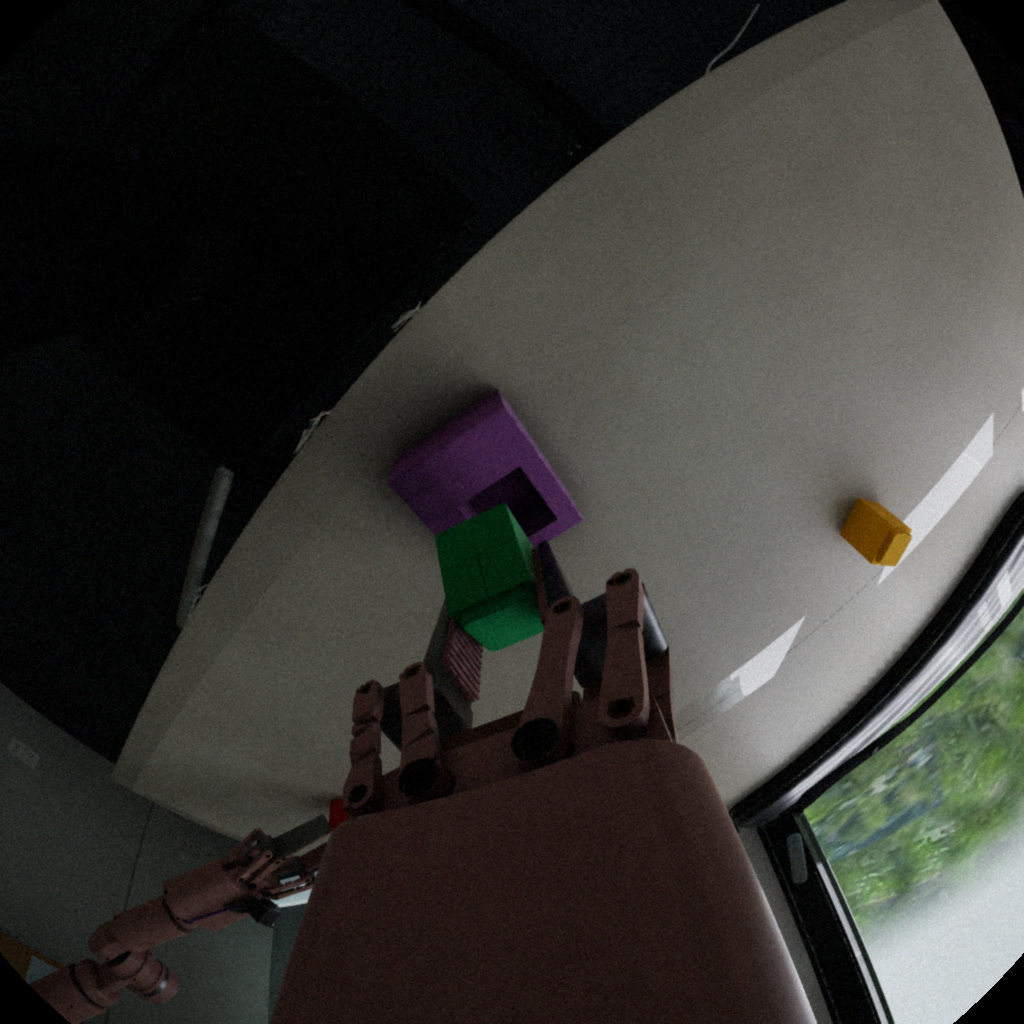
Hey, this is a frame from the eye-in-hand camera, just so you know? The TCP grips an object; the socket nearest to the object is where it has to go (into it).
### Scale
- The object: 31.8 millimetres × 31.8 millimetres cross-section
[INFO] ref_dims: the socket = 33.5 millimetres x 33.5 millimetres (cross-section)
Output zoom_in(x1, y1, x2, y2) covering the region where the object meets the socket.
zoom_in(390, 420, 620, 650)
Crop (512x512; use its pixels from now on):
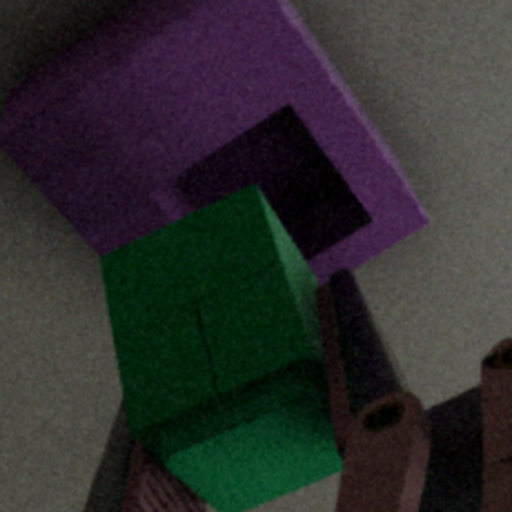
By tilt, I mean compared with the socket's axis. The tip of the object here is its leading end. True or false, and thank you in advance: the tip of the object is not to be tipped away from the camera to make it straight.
False
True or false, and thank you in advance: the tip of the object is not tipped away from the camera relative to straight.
True
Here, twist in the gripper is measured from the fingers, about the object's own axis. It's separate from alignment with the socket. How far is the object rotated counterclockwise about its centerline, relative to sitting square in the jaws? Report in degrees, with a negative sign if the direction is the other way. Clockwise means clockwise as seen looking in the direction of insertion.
-1
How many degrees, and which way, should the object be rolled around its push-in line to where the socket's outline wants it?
8° counterclockwise.
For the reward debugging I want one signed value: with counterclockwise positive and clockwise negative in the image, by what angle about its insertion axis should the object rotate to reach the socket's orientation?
8°
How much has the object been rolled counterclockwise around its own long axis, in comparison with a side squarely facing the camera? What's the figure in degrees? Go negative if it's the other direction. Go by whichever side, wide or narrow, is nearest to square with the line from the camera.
15
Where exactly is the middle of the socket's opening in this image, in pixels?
x=264, y=207
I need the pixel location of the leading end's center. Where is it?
x=212, y=269
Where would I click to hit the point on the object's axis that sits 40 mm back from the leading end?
x=260, y=445
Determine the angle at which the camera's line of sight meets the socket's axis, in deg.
31 degrees
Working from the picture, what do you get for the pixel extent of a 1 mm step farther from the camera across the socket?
4.2
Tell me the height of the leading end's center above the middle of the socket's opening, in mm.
19.9 mm
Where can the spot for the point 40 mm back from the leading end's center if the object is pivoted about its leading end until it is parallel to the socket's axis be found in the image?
x=231, y=409
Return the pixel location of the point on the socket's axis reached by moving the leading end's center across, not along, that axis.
x=276, y=260
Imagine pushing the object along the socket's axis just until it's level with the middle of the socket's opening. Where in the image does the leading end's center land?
x=205, y=215
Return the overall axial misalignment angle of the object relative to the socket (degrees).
16 degrees
